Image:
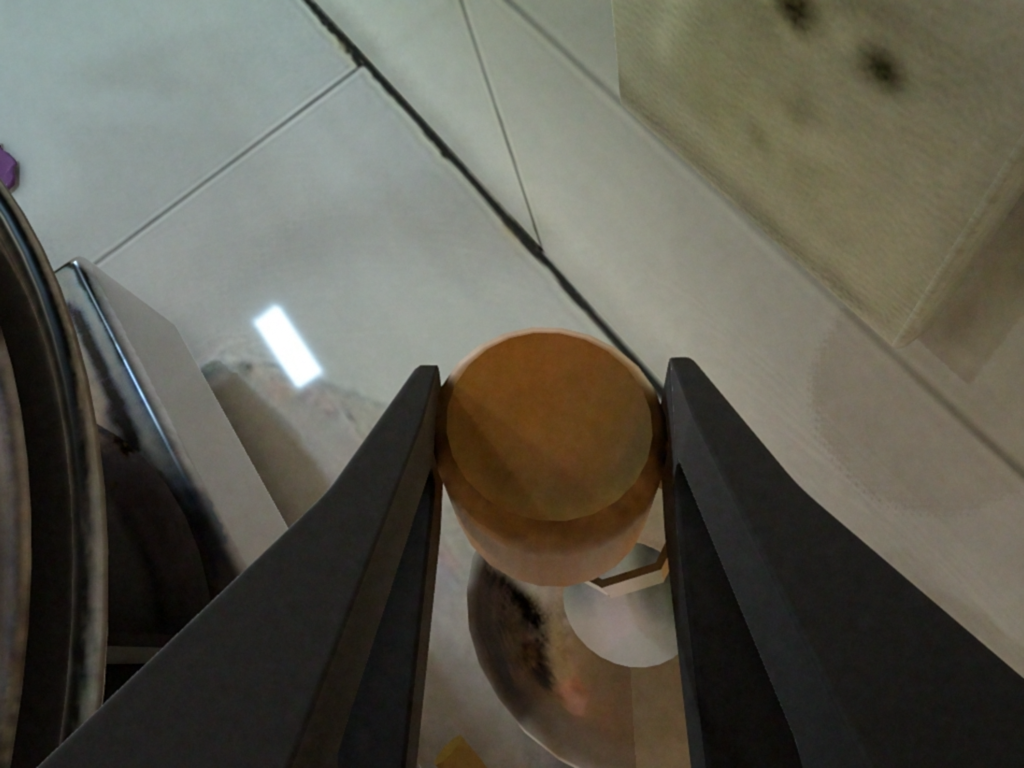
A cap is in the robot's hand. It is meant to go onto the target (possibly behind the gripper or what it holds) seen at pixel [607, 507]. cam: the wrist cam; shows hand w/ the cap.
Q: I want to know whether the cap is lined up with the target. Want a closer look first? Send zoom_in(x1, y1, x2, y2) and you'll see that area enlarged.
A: zoom_in(370, 280, 770, 680)
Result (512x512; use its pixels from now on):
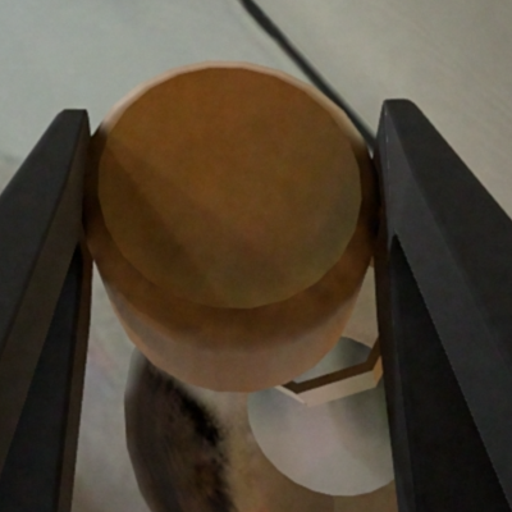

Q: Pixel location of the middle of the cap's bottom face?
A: [230, 266]

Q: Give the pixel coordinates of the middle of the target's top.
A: [303, 290]

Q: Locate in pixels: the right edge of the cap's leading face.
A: [357, 269]

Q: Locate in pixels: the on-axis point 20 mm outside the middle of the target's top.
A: [290, 262]

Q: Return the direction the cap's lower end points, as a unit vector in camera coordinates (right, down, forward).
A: [0.00, 0.44, 0.90]

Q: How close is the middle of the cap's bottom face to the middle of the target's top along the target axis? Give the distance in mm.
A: Can't tell exactly when looking along the axis: roughly 3 to 18 mm. A look from the side would help.

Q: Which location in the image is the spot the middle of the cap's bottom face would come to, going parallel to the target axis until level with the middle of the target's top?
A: [242, 282]

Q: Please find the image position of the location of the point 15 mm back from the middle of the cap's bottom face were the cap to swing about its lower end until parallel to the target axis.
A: [212, 241]

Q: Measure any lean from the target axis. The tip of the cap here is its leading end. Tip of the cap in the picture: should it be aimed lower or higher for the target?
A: higher

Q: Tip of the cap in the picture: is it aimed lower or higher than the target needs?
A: lower

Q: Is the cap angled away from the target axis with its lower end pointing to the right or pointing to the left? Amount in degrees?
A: 11° left

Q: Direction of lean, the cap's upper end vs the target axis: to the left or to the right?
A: right

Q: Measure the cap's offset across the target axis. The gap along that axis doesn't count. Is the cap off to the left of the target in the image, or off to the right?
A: It's off to the left.

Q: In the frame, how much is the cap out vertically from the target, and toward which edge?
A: 2 mm, toward the top edge

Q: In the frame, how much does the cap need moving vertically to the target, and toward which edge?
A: 2 mm, toward the bottom edge
